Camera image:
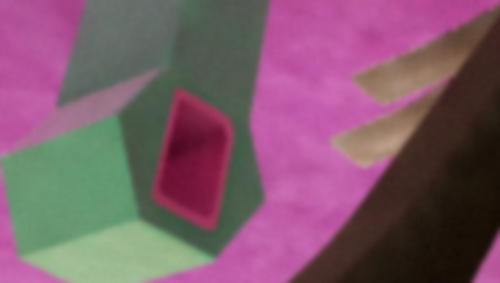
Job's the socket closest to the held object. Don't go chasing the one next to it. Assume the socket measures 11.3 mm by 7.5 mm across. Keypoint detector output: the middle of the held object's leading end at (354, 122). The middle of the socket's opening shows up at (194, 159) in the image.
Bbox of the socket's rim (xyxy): [157, 96, 229, 222]
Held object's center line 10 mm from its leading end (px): (426, 87)
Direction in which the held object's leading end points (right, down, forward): [-0.76, 0.39, 0.52]
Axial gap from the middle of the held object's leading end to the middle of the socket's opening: 19.1 mm
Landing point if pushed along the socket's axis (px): (220, 167)
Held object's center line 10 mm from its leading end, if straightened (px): (431, 96)
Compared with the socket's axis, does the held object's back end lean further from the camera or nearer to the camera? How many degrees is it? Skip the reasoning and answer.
Nearer, 1°
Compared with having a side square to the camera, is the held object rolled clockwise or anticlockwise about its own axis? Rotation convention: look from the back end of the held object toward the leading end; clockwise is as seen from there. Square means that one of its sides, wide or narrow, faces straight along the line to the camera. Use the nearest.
Anticlockwise
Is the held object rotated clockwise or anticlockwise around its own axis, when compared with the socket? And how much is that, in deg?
Clockwise, 11°
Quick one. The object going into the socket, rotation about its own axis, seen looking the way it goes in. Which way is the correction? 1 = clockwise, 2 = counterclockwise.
2
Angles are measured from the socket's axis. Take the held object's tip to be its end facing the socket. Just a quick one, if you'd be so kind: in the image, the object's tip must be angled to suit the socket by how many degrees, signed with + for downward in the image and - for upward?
-6°
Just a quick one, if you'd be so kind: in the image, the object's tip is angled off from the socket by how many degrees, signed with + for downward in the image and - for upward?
+6°
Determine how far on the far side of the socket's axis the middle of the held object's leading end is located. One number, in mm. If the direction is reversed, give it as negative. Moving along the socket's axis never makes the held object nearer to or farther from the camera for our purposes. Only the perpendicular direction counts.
+3.3
